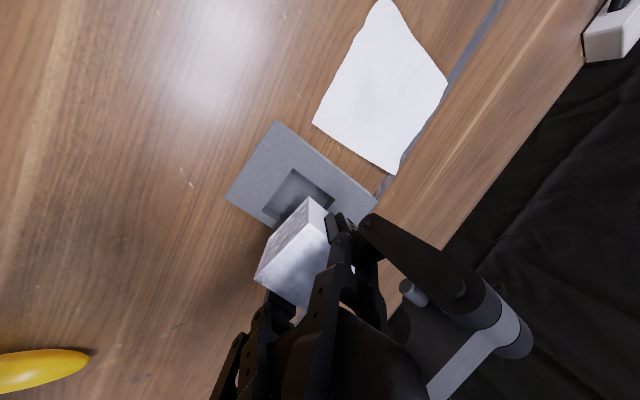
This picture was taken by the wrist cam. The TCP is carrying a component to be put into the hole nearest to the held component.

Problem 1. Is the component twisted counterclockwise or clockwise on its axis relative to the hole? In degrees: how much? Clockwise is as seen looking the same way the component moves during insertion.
clockwise, 5°

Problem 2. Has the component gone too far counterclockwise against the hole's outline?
No

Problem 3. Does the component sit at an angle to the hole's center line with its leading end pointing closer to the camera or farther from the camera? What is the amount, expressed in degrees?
farther, 1°

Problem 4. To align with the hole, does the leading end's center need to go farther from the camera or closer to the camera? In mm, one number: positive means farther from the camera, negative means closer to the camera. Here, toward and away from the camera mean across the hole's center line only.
-15

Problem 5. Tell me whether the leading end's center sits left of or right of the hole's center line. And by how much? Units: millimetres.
right, 13 mm

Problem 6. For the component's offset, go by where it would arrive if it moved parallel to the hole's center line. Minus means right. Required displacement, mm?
13 mm
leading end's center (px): [310, 235]
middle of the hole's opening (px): [298, 205]
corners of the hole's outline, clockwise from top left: [292, 167], [335, 199], [303, 237], [261, 210]
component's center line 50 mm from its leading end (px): [310, 273]
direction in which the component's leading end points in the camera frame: [-0.06, -0.33, 0.94]
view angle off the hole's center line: 22°
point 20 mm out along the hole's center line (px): [297, 213]
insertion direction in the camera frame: [-0.05, -0.35, 0.94]

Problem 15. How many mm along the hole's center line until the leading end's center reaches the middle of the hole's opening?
Unclear from this far: roughly 26 to 46 mm. A closer look would help.
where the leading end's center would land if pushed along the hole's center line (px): [310, 219]
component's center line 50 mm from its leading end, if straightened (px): [309, 274]
